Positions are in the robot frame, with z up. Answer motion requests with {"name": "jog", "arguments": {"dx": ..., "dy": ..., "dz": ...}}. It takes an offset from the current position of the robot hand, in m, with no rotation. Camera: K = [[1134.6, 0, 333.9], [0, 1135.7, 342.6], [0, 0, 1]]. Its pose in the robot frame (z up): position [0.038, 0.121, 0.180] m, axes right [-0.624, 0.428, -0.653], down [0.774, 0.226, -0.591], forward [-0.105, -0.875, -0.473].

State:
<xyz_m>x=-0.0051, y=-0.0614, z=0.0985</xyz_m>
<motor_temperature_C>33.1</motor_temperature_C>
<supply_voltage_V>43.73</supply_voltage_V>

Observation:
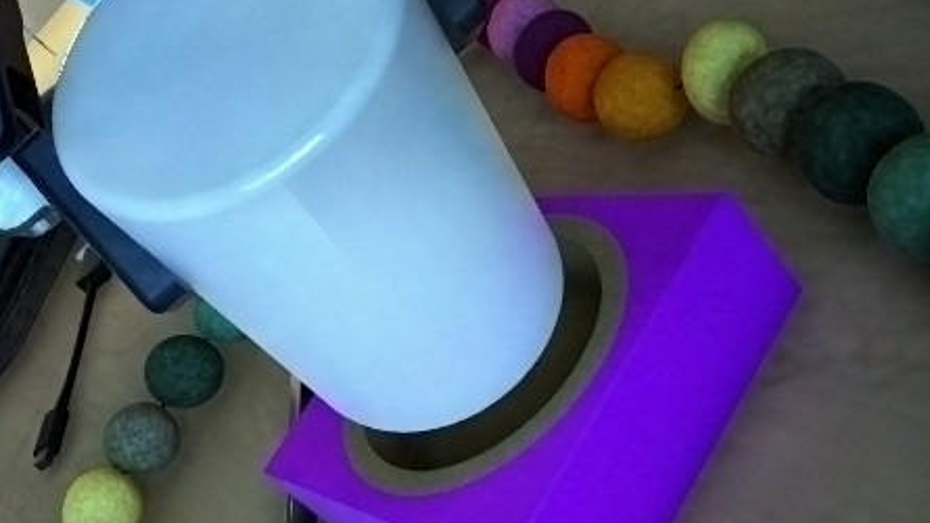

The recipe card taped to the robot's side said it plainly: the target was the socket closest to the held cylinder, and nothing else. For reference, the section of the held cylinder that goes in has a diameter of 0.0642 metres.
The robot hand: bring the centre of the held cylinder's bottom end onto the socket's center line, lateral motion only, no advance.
{"name": "jog", "arguments": {"dx": -0.0005, "dy": 0.0009, "dz": 0.0000}}
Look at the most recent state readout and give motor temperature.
33.1 C
